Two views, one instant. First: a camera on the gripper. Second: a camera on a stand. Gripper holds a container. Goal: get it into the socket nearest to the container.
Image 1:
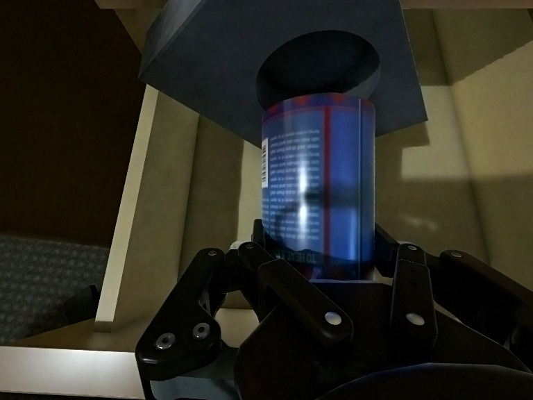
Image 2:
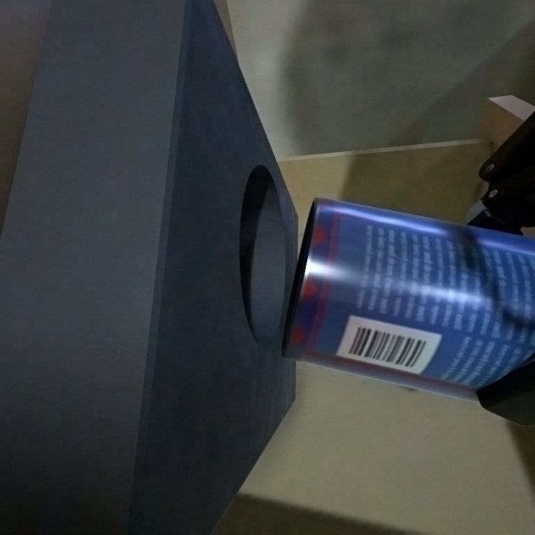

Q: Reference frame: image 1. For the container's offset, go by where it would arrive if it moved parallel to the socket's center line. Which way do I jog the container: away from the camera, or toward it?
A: toward
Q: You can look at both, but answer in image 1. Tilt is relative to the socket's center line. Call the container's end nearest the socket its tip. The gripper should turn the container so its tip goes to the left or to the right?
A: So the tip goes to the left.
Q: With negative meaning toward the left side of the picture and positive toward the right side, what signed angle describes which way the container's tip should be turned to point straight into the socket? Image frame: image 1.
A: -4°
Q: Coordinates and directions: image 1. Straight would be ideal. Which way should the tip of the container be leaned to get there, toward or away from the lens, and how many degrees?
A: Away from the lens, 16°
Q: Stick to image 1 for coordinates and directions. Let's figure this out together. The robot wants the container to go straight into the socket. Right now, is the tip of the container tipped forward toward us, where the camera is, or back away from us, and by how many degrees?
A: Forward toward us, 16 degrees.
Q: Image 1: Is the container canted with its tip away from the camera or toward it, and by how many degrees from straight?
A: Tip toward the camera, 16°
